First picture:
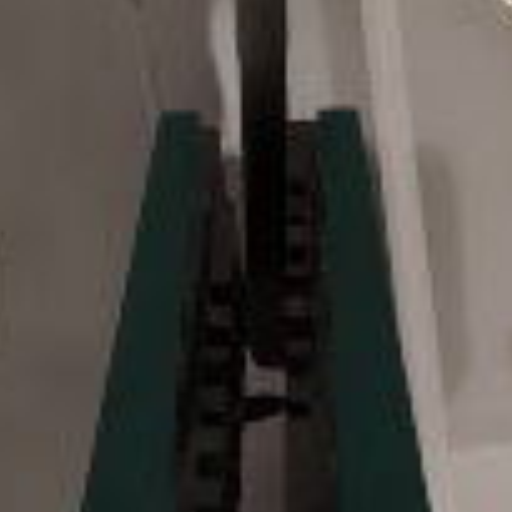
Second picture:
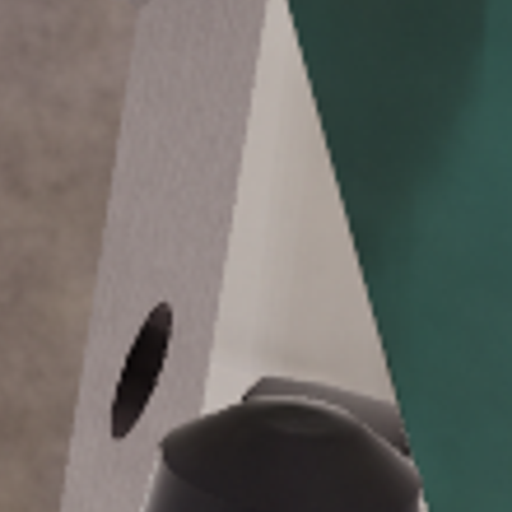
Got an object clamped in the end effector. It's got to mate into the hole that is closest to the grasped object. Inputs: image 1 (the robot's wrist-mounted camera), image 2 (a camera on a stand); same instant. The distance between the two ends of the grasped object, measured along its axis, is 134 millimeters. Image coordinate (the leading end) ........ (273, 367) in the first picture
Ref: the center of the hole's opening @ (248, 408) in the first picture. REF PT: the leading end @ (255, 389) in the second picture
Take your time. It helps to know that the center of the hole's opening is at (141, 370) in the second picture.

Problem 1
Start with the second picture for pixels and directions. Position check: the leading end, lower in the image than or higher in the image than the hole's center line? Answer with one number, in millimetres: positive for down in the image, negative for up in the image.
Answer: -0.4

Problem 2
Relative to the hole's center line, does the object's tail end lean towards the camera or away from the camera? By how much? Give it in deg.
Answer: Towards, 6°

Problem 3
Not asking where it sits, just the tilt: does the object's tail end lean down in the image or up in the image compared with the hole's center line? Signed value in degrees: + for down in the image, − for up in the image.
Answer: +3

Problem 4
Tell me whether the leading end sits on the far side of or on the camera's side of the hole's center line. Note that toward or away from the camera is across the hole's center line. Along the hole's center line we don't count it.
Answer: Camera's side

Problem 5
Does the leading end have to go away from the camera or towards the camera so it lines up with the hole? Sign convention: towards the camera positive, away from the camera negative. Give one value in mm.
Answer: -4.7
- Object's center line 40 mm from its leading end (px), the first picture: (262, 45)
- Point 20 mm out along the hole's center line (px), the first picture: (222, 267)
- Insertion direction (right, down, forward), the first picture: [0.15, 0.91, 0.38]
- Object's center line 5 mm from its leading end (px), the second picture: (348, 416)
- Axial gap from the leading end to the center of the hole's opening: 6.8 mm
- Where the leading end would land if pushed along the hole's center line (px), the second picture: (123, 357)
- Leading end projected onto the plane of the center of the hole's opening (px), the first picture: (281, 414)
